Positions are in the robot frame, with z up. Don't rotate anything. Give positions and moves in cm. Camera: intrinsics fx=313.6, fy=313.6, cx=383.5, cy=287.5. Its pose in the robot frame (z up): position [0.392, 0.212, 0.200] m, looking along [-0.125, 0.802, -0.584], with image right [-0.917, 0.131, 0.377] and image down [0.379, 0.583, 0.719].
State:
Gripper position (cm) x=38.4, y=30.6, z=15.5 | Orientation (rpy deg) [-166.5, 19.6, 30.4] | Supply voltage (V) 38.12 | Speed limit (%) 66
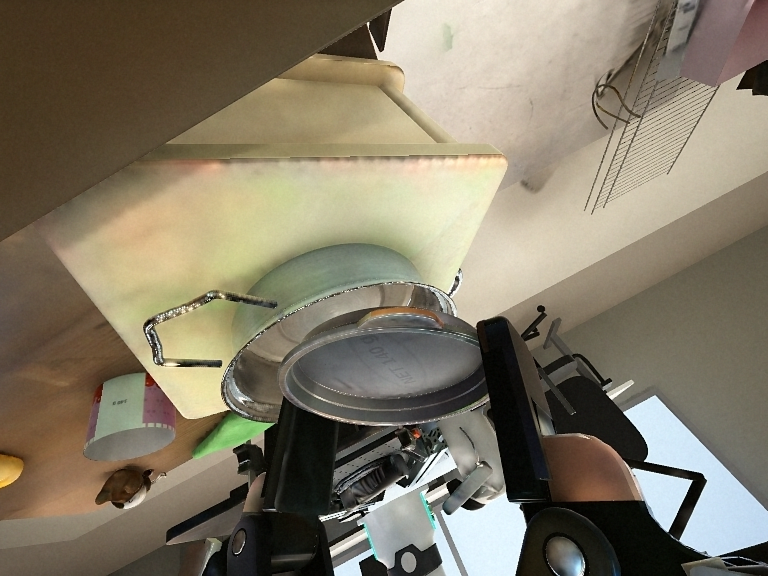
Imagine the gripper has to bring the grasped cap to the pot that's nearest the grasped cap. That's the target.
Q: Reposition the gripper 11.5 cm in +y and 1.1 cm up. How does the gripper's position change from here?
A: x=0.0, y=11.5, z=1.1
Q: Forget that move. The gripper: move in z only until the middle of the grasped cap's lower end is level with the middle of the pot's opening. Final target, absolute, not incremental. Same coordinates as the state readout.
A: x=38.4, y=30.6, z=13.6
